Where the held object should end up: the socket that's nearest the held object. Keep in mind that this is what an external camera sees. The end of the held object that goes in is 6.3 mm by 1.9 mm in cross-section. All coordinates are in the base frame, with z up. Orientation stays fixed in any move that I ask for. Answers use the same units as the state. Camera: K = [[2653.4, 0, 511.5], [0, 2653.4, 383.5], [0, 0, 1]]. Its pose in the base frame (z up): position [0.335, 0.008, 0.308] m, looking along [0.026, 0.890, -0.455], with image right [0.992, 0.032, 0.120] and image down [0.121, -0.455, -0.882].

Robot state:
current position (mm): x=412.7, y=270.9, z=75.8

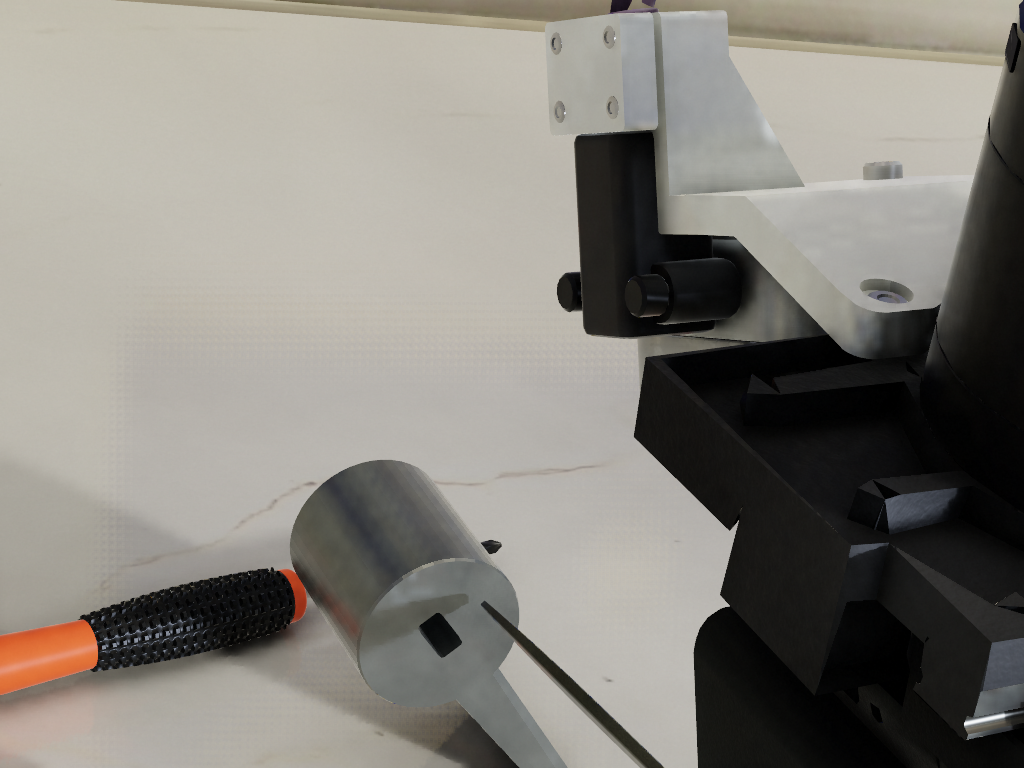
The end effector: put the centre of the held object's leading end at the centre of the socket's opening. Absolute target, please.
x=405.8, y=272.1, z=67.9
